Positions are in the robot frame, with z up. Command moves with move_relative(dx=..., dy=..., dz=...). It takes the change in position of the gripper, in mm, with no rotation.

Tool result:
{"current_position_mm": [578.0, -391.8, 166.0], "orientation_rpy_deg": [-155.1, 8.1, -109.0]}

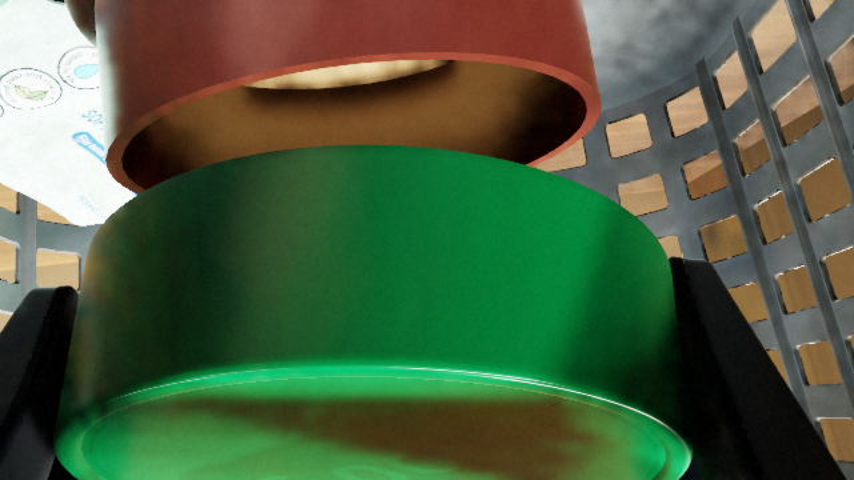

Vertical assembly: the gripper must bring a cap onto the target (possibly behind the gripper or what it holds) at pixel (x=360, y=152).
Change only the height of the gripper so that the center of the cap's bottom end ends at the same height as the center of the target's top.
move_relative(dx=0.0, dy=0.0, dz=-19.1)
